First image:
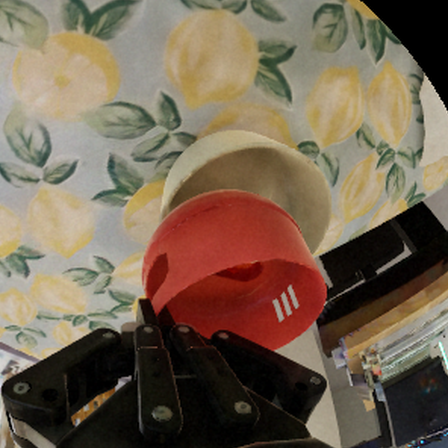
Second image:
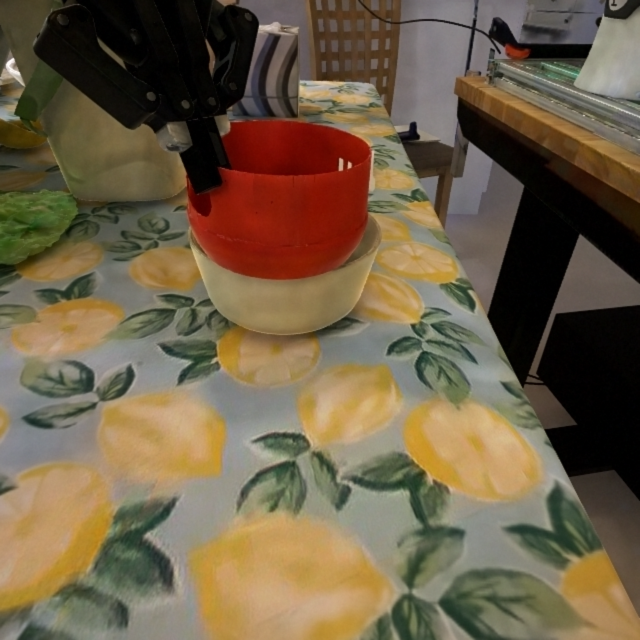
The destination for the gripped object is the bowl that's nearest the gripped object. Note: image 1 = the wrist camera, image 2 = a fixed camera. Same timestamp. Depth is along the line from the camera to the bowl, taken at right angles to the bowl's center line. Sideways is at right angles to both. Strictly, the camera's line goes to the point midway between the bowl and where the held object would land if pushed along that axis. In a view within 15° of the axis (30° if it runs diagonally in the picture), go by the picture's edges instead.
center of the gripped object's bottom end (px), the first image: x=218, y=248
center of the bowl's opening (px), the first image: x=251, y=233
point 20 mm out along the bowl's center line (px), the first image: x=260, y=251
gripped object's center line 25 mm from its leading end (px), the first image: x=226, y=273
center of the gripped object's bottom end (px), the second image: x=278, y=242
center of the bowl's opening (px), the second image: x=286, y=227
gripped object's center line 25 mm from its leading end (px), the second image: x=278, y=209
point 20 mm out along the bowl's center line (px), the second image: x=286, y=202
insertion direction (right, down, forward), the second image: [-0.03, 0.82, 0.57]
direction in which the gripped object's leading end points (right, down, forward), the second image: [-0.05, 0.82, 0.57]
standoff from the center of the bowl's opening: 2 mm
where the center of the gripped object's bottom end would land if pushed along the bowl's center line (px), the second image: x=278, y=244
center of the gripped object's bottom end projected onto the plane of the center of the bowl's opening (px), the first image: x=217, y=246
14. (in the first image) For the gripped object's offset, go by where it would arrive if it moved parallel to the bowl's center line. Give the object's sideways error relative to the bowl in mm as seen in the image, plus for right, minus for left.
-29 mm
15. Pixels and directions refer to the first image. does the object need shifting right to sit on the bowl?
yes
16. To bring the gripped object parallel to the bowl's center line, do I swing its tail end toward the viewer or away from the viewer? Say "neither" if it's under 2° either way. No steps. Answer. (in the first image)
neither
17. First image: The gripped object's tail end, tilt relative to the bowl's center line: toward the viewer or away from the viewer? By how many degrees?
1° away
